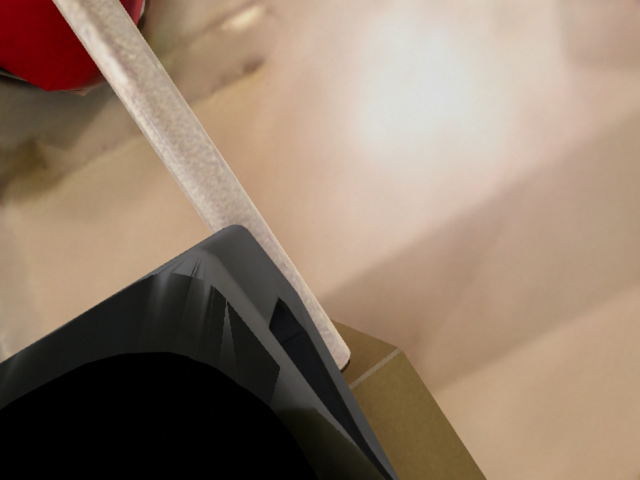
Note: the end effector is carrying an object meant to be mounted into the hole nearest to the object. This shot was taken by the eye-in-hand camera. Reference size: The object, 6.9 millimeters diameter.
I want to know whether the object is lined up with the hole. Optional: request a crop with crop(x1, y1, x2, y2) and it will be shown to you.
crop(270, 310, 390, 430)
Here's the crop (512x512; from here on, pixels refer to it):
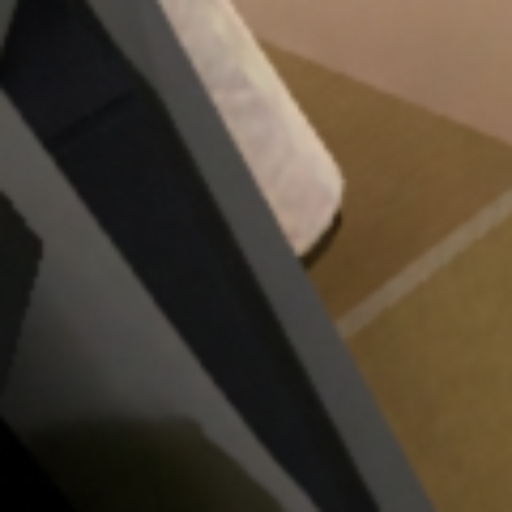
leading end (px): (264, 240)
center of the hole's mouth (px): (237, 278)
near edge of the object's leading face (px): (288, 274)
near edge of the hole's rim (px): (258, 312)
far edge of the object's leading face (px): (242, 209)
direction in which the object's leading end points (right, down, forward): [0.53, 0.82, 0.23]
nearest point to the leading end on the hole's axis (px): (213, 243)
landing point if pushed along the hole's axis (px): (289, 277)
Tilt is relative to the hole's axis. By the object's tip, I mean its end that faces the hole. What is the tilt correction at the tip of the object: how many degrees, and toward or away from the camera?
5° toward the camera
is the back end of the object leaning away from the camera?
no
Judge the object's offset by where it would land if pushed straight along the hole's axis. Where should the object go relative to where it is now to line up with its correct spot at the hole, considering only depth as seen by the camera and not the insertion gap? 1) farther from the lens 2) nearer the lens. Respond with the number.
1
